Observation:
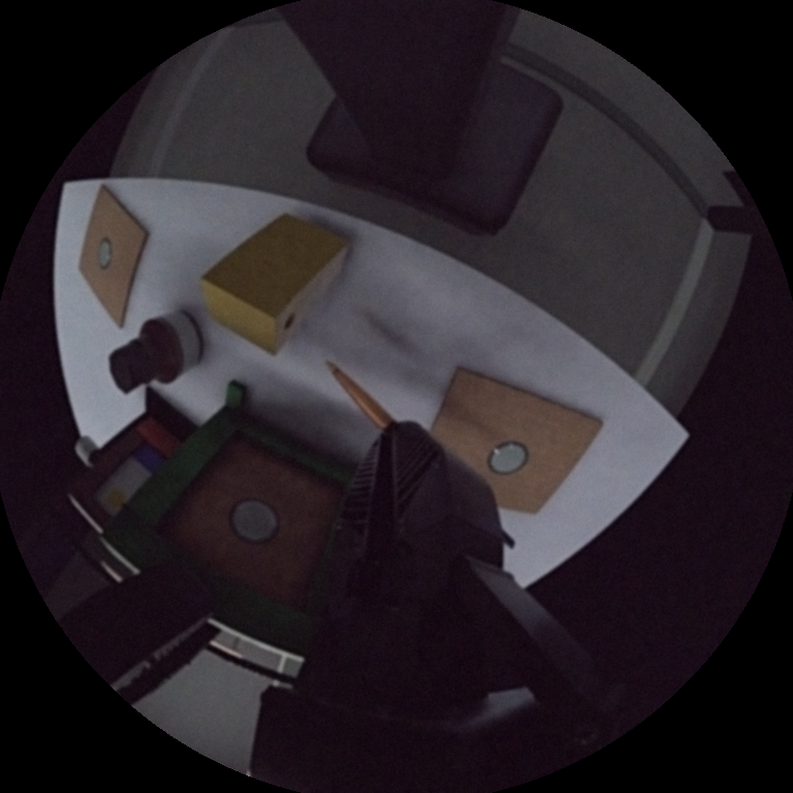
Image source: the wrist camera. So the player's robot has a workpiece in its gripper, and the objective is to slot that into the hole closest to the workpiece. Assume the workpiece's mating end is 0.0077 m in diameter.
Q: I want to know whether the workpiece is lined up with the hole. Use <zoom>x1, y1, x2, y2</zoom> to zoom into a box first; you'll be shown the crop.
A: <zoom>250, 260, 400, 410</zoom>
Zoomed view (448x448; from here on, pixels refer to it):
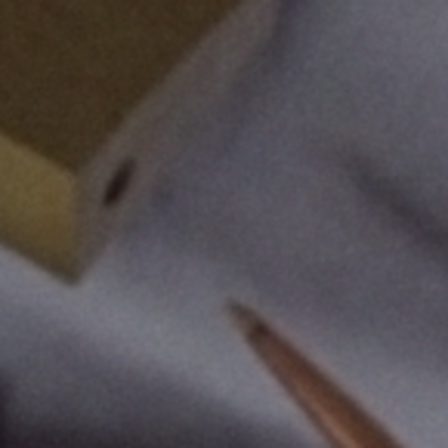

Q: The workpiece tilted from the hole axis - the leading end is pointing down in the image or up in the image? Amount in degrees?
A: up, 16°

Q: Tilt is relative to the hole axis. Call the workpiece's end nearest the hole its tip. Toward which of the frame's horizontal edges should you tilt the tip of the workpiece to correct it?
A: Toward the bottom edge

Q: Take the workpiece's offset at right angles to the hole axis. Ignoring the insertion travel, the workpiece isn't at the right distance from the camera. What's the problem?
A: It's too far from the camera.

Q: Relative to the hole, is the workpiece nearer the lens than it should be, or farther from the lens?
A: Farther

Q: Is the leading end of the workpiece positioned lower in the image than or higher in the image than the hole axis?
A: lower

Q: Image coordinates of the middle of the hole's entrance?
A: (119, 183)

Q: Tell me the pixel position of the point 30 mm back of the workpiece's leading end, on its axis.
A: (361, 440)

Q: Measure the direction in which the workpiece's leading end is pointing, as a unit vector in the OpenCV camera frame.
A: [-0.69, -0.71, -0.13]

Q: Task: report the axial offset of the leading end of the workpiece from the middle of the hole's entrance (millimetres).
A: 22.5 mm

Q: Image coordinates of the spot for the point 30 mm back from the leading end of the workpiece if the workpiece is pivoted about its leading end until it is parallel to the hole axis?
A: (395, 395)

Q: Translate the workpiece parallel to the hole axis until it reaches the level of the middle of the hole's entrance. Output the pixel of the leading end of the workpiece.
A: (106, 232)
